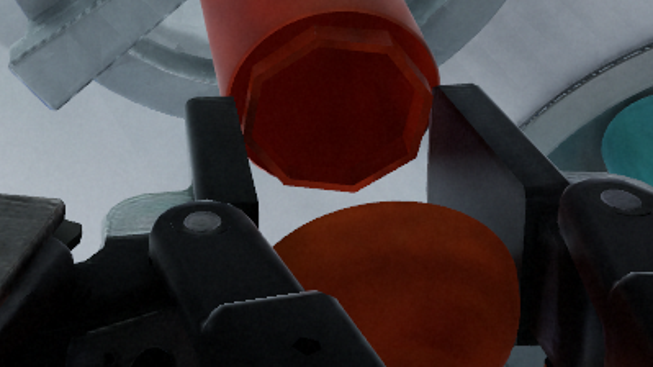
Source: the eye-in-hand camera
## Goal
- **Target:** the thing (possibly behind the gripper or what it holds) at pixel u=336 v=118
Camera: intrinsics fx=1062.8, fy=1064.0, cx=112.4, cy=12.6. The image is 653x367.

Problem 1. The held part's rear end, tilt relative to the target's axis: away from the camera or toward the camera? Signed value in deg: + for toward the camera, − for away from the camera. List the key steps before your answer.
Leading end at x=376, y=301
10 mm back along its center line: x=393, y=364
If it were straight, that would be at x=390, y=361
The difference has a component of 3.7 px away from the camera
At about 5.99 px/mm, that's 3.7 / 5.99 = 0.6 mm
Its rear end leans asin(0.6 / 10) = 3° that way, so its leading end points toward the camera
So: -3
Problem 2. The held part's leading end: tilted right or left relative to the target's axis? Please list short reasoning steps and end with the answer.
Leading end at x=376, y=301
10 mm back along its center line: x=393, y=364
If it were straight, that would be at x=390, y=361
The difference has a component of 2.4 px right
At about 8.5 px/mm, that's 2.4 / 8.5 = 0.3 mm
Its rear end leans asin(0.3 / 10) = 2° that way, so its leading end points left
So: Left
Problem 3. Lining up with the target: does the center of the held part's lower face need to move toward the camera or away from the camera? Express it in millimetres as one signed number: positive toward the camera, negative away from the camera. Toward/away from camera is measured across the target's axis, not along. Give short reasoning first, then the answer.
Leading end at x=376, y=301, target at x=336, y=118
Gap along the axis ≈ 34.6 mm
Pushed straight on, it lands at x=339, y=141
Its miss has a component of 23.2 px away from the camera
Scale that way ≈ 5.27 px/mm
Offset = 23.2 / 5.27 = 4.4 mm
So: +4.4
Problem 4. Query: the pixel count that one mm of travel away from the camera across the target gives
5.3
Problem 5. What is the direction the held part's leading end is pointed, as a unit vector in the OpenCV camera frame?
[0.00, -0.53, 0.85]
